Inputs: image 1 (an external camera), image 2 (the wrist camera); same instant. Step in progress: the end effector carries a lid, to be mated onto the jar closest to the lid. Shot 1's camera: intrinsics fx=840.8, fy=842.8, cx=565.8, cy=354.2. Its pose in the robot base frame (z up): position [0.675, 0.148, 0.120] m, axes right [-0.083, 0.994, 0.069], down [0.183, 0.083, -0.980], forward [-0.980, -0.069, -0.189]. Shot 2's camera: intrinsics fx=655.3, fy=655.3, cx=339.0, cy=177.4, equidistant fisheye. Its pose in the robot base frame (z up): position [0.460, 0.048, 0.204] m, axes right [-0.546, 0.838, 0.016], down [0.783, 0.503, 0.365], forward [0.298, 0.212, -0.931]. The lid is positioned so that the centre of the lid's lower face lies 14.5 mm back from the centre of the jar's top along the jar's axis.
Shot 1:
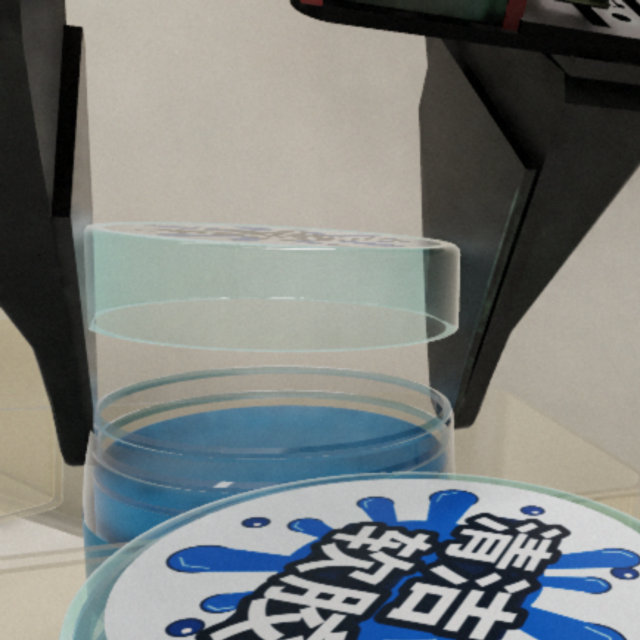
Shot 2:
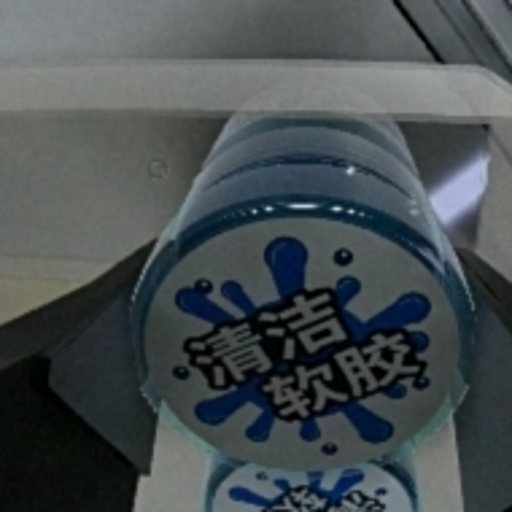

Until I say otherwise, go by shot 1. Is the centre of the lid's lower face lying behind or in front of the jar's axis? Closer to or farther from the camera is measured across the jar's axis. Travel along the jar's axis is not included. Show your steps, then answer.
Shot 1: leading end at (281, 320), jar at (282, 399)
Shot 2: leading end at (303, 315), jar at (304, 291)
Let g be the gap along the axis, d the offset away from shot 1's camera, and s the offset to the right in shot 1
s ≈ -0.2 mm
In shot 1 it looks 14.8 mm out along the axis: 0.97 g + 0.25 d = 14.8
In shot 2 it looks 4.9 mm out along the axis: 0.52 g - 0.85 d + 0.08 s = 4.9
Solving: g = 14.5 mm, d = 3.1 mm
So: Behind
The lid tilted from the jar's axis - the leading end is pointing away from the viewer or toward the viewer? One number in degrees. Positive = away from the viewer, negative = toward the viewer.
-1
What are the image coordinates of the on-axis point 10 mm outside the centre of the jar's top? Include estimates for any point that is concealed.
(282, 347)
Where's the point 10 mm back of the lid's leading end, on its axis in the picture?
(281, 266)
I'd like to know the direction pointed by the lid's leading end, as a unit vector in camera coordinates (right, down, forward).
[-0.07, 0.98, 0.17]
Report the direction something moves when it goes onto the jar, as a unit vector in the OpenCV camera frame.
[-0.07, 0.98, 0.19]
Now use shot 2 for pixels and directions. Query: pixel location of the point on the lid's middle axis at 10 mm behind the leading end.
(302, 344)
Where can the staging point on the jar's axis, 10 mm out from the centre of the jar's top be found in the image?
(303, 316)
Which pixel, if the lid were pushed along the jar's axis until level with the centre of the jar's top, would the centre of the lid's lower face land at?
(305, 279)
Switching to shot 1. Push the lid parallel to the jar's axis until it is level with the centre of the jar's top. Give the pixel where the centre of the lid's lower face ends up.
(281, 395)
